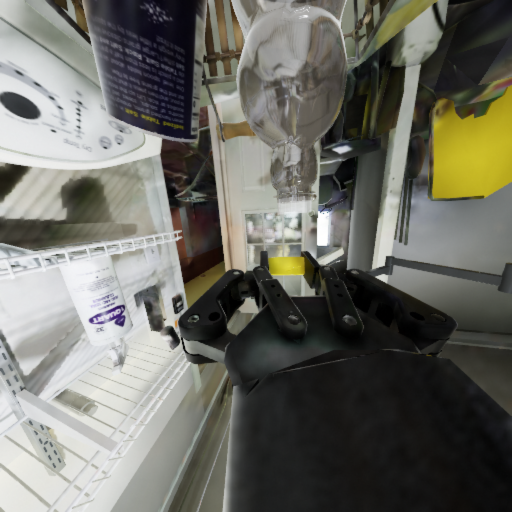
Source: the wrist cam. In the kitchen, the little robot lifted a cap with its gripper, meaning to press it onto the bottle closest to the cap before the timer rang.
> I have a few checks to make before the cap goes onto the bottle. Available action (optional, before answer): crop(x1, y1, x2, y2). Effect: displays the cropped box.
crop(220, 200, 320, 300)
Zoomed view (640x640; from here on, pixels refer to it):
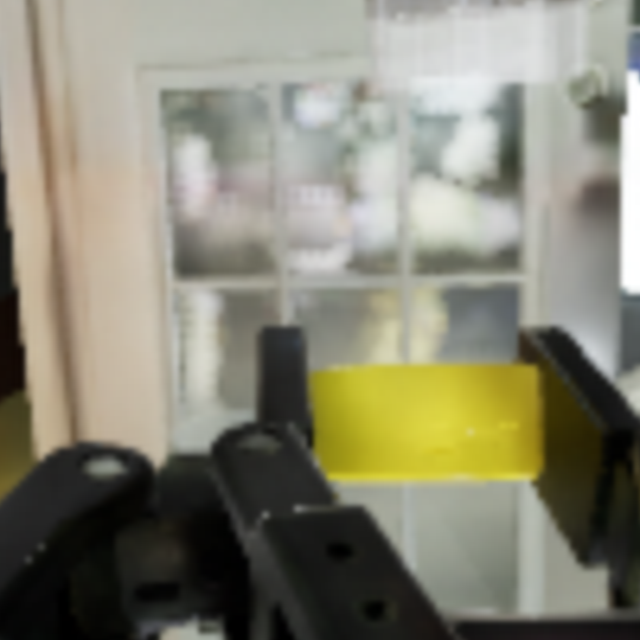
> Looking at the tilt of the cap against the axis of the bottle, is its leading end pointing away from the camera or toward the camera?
away
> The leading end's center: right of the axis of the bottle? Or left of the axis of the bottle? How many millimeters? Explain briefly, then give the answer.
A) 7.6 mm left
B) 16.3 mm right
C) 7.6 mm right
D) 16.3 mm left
Leading end at [421, 370], bottle at [472, 87]
Gap along the axis ≈ 41.2 mm
Pushed straight on, it lands at [417, 91]
Its miss has a component of 55.3 px left
Scale that way ≈ 7.29 px/mm
Offset = 55.3 / 7.29 = 7.6 mm
Answer: A
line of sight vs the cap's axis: 87 degrees
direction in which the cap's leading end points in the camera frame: [-0.02, -1.00, 0.07]
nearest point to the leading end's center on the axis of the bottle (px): [473, 376]
